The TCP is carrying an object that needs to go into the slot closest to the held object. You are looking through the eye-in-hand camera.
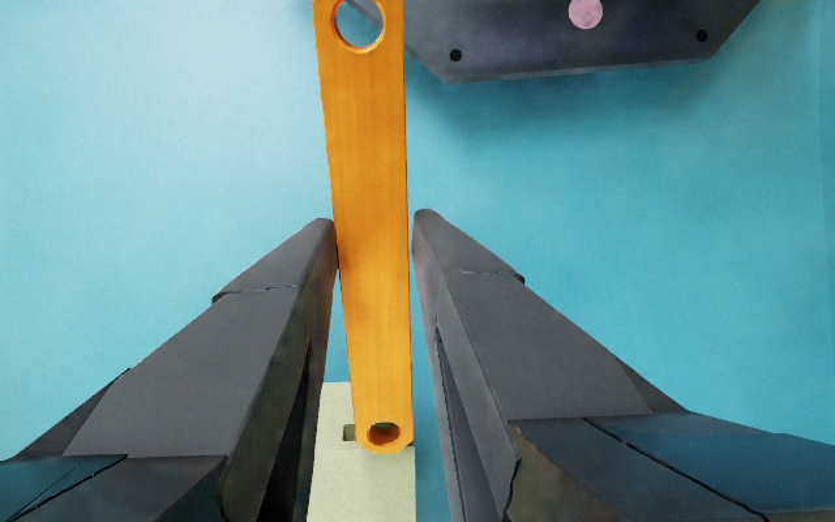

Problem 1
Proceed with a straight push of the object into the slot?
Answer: Not yet. Tilt the object's tail end 7° away from the viewer, pivoting on its leading end. Shift the object 3.9 mm to the left and 7.8 mm away from the viewer. Then push it straight in.
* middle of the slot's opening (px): (370, 431)
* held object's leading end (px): (385, 444)
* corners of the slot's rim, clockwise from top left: (343, 424), (396, 422), (397, 438), (341, 441)
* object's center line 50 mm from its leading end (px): (375, 275)
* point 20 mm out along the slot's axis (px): (366, 368)
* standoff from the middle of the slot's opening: 2.1 mm
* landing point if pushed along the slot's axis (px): (385, 451)
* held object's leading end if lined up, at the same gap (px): (369, 425)
